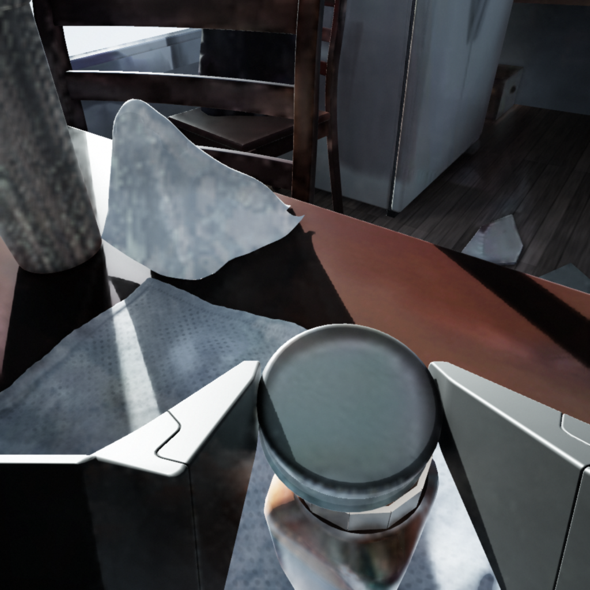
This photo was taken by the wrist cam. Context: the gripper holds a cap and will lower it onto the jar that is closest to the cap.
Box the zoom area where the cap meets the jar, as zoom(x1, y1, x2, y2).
zoom(160, 270, 480, 590)
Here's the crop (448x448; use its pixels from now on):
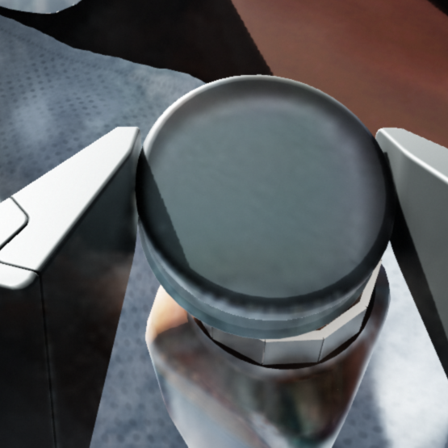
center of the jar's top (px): (278, 240)
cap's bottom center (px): (257, 210)
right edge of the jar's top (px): (381, 255)
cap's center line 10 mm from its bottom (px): (262, 183)
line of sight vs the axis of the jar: 31 degrees
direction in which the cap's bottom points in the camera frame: [0.00, 0.66, 0.75]
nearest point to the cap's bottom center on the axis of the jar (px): (280, 219)
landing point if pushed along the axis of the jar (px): (256, 231)
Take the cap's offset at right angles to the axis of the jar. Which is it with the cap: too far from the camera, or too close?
Too far from the camera, 1.2 mm.
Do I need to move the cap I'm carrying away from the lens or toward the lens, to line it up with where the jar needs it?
I need to move it toward the lens.
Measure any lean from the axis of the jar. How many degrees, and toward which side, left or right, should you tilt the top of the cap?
3 degrees, left
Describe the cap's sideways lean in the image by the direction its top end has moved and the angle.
Right, 3°
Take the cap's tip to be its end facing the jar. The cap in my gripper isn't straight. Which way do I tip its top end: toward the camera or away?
Away from the camera.
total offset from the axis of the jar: 4.3 mm
